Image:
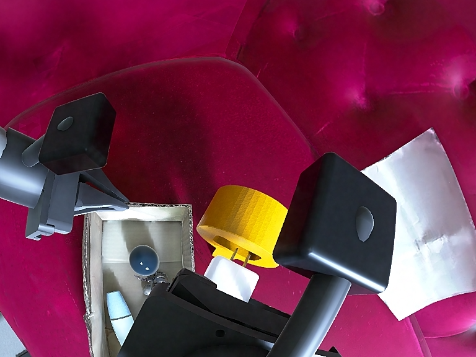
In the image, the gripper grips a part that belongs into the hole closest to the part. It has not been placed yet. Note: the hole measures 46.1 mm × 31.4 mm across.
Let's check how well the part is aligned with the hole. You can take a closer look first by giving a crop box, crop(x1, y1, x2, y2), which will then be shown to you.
crop(190, 190, 320, 320)
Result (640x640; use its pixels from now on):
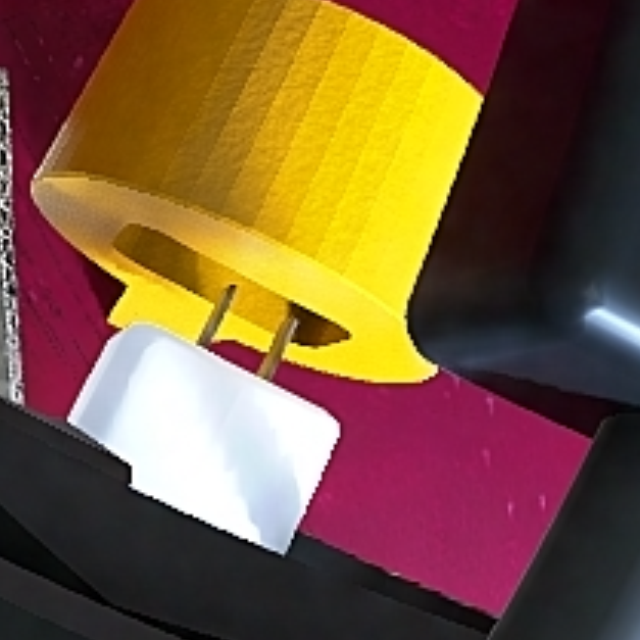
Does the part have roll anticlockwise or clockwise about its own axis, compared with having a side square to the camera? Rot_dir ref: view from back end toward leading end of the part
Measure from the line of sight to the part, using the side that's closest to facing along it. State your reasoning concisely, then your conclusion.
Across its leading end, its midline runs from (226, 285) to (294, 321)
Square to the camera, that would run from (225, 287) to (296, 319)
So it's rolled about 13° clockwise
Answer: clockwise
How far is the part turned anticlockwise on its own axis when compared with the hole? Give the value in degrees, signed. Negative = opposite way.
-1
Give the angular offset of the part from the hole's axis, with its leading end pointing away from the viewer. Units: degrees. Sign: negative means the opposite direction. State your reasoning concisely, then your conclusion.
If it were straight, the part would be seen about 77° from end-on
It's seen about 73° from end-on
Its back end leans 77 - 73 = 4° toward the viewer, so its leading end points away from the viewer
Answer: 4
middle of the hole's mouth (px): (227, 290)
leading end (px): (260, 303)
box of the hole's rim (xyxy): [105, 217, 363, 350]
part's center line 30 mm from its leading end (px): (189, 451)
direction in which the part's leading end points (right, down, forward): [0.41, -0.74, 0.54]
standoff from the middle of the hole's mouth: 1.5 mm
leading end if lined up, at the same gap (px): (224, 297)
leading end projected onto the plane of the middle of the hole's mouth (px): (264, 296)
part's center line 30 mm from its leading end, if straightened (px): (189, 452)
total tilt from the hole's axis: 3°
